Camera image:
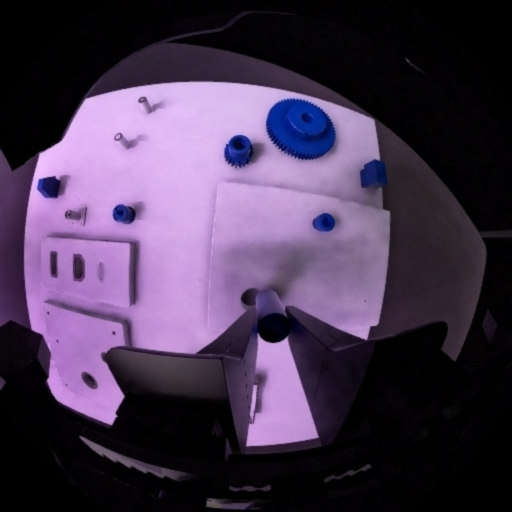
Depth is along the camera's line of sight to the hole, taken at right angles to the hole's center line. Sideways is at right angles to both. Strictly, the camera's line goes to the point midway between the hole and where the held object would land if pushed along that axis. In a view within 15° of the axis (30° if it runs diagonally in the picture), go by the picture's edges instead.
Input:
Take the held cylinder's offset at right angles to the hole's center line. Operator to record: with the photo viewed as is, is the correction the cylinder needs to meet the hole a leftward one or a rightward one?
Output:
Leftward
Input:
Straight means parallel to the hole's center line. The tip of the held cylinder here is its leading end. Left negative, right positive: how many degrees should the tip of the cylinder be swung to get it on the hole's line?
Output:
-6°
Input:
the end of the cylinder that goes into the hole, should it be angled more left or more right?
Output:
left
